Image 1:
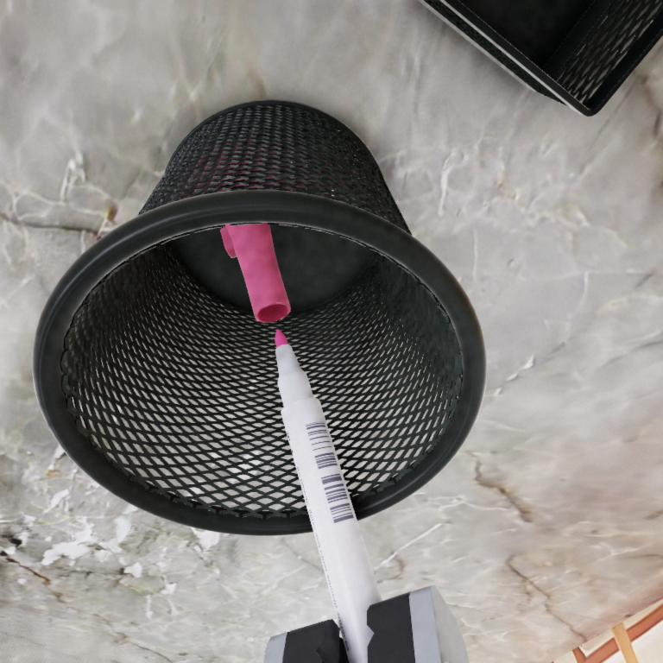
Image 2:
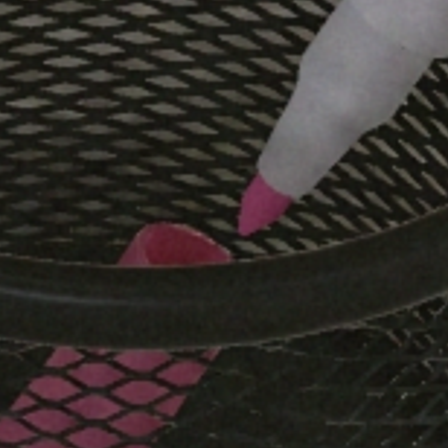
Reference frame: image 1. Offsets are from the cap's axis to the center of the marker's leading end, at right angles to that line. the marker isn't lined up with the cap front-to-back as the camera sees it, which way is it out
back, away from the camera
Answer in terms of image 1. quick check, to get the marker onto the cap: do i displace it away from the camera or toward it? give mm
toward the camera, 1.6 mm
